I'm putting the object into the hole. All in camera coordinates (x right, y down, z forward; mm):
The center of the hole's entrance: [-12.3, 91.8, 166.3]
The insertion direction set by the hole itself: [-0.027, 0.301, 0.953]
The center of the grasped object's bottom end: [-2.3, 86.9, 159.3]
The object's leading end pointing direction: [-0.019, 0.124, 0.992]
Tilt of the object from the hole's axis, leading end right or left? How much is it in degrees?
0°

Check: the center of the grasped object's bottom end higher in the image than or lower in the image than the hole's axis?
higher

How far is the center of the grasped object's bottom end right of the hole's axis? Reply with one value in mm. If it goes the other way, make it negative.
9.7

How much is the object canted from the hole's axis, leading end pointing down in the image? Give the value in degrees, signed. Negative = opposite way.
-10
